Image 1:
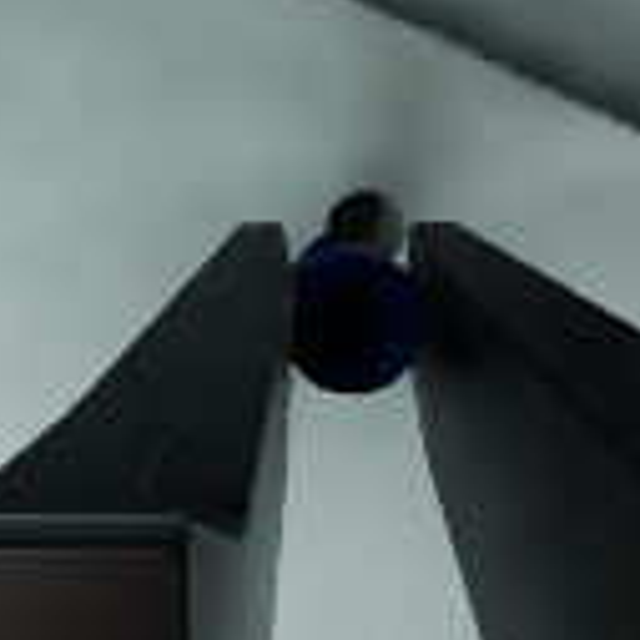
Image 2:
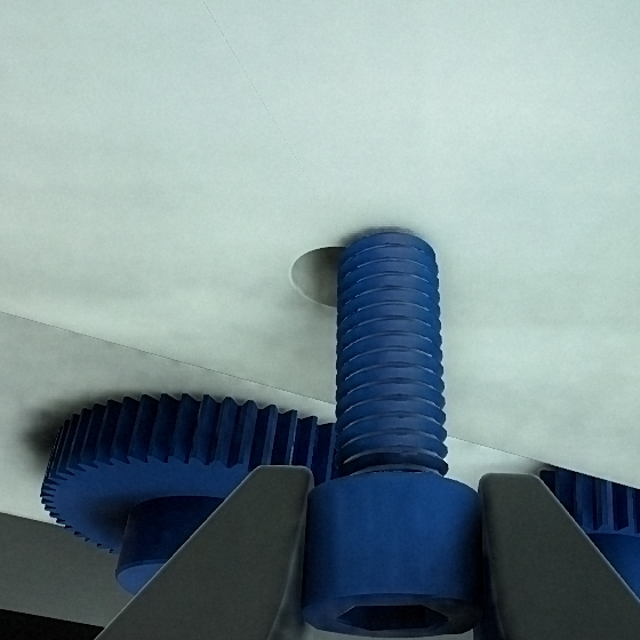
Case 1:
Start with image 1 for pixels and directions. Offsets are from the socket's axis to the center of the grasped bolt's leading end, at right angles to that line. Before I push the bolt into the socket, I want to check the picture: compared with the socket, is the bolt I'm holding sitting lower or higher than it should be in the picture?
lower

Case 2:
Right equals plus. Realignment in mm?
4 mm

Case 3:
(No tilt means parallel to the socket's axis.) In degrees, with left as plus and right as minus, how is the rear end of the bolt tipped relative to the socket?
+5.5°

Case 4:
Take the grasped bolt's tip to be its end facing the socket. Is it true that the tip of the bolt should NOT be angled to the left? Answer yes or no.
no

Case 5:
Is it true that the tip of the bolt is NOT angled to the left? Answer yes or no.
yes
